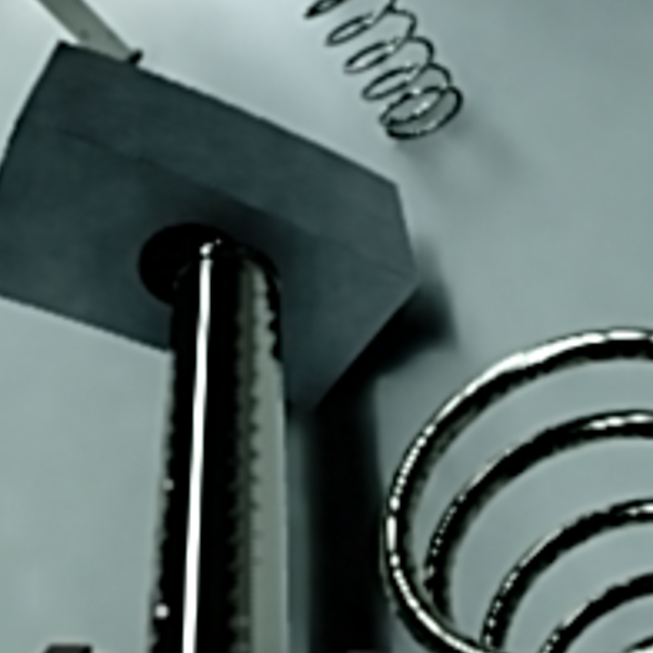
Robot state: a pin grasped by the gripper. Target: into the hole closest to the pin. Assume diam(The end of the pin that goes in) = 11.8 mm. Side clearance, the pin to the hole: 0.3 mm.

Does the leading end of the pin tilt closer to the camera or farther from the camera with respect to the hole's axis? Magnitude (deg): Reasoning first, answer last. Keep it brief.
If it were straight, the pin would be seen about 34° from end-on
It's seen about 37° from end-on
Its rear end leans 37 - 34 = 3° farther from the camera, so its leading end points closer to the camera
Answer: closer, 3°
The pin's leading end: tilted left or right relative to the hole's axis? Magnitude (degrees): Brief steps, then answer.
Leading end at [226, 280]
30 mm back along its center line: [221, 469]
If it were straight, that would be at [217, 460]
The difference has a component of 4.9 px right
At about 10.72 px/mm, that's 4.9 / 10.72 = 0.5 mm
Its rear end leans asin(0.5 / 30) = 1° that way, so its leading end points left
Answer: left, 1°
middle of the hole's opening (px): [191, 267]
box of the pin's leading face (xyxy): [175, 239, 278, 318]
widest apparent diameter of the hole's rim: 106 px
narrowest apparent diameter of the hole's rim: 84 px
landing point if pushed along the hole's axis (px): [227, 268]
